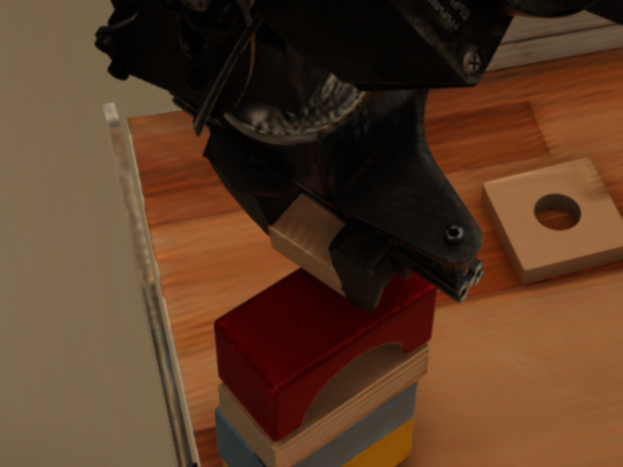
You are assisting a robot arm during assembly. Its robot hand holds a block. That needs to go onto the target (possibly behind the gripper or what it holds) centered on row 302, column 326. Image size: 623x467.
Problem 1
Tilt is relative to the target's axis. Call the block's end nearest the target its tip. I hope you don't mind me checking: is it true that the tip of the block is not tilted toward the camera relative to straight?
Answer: Yes
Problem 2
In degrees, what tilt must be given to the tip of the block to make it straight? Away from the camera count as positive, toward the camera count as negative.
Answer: -11°
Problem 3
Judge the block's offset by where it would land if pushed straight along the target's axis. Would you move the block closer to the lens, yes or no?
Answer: Yes
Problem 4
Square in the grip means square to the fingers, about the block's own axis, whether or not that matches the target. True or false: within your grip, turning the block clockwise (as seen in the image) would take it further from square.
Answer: False
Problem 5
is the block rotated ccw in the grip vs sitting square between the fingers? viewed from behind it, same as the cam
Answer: yes
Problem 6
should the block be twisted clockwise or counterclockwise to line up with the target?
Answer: clockwise
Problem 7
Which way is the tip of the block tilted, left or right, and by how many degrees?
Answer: Right, 3 degrees
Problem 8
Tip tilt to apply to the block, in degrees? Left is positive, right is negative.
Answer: +3°
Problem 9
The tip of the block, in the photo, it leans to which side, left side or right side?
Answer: right
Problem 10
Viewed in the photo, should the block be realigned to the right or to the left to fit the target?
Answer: Left
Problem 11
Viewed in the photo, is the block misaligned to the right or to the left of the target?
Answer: Right
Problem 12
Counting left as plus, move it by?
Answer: 3.7 mm
